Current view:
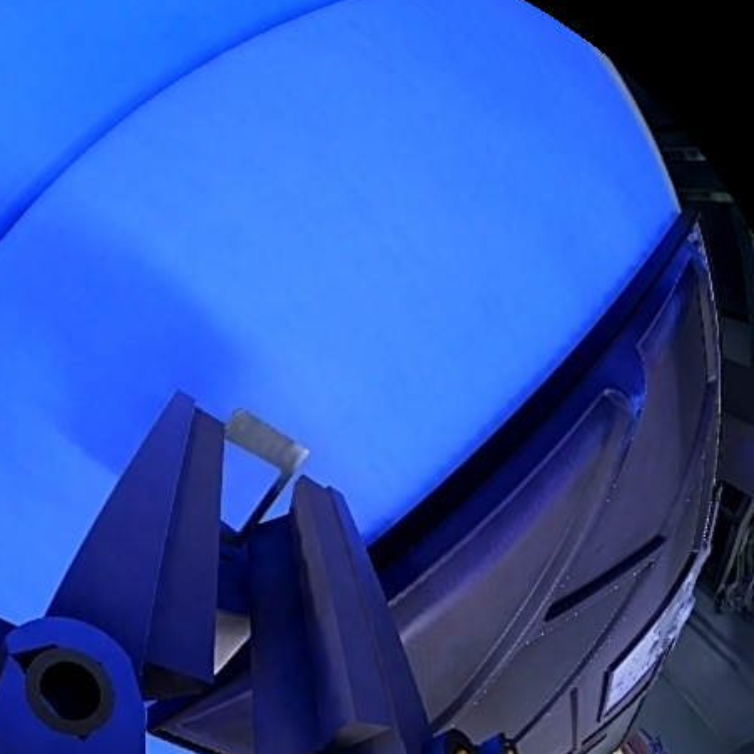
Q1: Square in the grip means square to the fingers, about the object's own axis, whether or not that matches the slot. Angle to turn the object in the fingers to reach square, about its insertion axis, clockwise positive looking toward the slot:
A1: +18°
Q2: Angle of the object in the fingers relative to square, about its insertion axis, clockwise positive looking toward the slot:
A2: -18°
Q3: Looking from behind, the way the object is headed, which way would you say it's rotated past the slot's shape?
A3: Counterclockwise.
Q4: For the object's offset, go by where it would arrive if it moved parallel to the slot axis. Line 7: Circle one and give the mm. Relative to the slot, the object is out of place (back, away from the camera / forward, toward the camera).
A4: Back, away from the camera, 2.6 mm
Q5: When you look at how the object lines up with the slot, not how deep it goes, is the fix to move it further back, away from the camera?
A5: No
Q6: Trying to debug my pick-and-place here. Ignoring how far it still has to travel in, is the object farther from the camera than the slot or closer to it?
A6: Farther
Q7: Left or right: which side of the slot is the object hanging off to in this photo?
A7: right
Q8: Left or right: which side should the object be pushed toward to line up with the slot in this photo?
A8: left
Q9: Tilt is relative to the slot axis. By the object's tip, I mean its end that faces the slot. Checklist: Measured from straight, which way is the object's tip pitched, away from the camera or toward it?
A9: The tip is pitched 3° toward the camera.
